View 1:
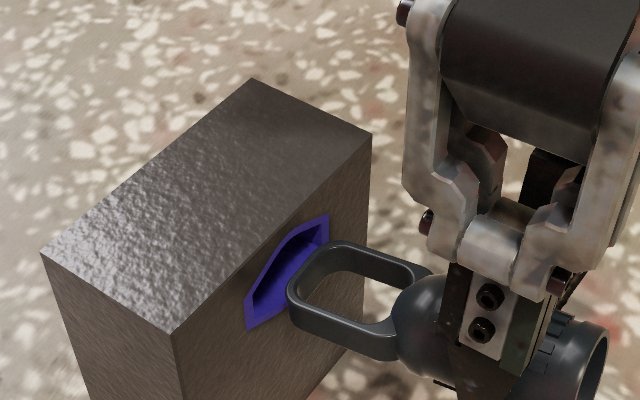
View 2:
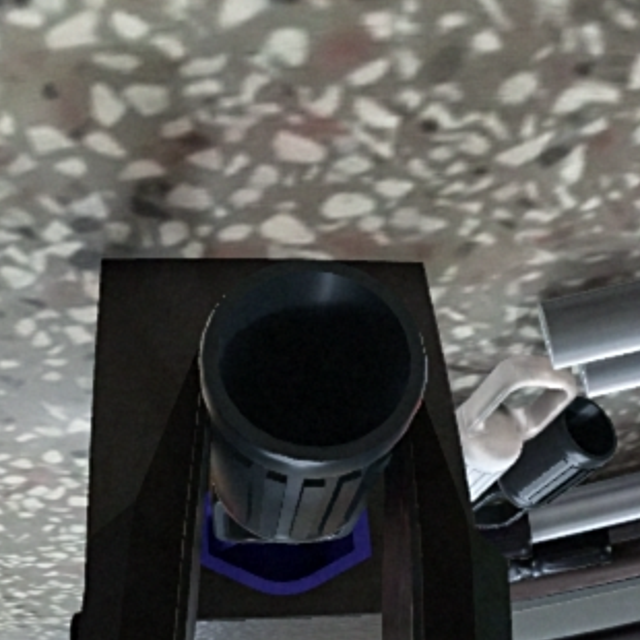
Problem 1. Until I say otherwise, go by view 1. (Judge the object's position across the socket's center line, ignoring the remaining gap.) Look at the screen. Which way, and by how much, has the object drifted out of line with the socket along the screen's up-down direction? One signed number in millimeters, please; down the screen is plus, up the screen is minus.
-1 mm

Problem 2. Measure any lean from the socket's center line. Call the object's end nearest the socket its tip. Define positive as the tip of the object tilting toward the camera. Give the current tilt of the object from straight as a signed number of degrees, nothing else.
-5.7

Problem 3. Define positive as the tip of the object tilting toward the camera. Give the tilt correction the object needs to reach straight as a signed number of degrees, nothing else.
5.7

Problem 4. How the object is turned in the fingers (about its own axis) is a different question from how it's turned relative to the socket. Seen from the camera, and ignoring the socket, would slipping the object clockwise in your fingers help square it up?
Yes

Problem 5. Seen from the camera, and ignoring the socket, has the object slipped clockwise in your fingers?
No

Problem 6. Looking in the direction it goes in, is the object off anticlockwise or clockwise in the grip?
anticlockwise

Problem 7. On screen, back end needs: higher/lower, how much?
Lower, 7.9°

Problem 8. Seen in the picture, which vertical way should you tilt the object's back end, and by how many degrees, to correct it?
Down, 7.9°

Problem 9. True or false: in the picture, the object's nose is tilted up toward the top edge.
False
